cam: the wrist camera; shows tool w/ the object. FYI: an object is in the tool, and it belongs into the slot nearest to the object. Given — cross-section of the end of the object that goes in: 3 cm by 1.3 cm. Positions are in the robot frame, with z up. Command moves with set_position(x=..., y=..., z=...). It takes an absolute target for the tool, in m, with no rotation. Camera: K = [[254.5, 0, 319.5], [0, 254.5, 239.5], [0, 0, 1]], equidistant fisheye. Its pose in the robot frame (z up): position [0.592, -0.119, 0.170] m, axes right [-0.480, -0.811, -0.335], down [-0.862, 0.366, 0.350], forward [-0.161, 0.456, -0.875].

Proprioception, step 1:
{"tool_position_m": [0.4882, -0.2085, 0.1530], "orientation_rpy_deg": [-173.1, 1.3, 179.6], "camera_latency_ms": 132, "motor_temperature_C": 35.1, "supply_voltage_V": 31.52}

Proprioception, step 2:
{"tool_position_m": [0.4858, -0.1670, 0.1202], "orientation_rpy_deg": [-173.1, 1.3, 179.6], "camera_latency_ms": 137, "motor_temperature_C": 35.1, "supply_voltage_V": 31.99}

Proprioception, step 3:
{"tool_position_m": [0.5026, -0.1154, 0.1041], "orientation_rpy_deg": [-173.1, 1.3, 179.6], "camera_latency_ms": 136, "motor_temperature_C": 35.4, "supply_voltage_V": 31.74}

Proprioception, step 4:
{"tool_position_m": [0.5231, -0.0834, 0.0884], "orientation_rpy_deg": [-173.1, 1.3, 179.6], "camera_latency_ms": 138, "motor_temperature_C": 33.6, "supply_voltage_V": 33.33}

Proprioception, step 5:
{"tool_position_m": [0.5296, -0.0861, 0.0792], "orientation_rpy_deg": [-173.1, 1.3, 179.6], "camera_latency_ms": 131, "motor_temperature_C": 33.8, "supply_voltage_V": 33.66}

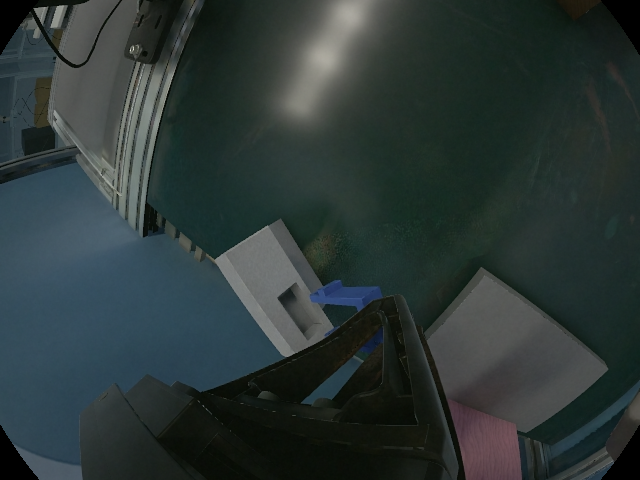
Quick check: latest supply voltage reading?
33.66 V
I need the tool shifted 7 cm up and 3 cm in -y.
set_position(x=0.5296, y=-0.1161, z=0.1492)
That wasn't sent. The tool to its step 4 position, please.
set_position(x=0.5231, y=-0.0834, z=0.0884)
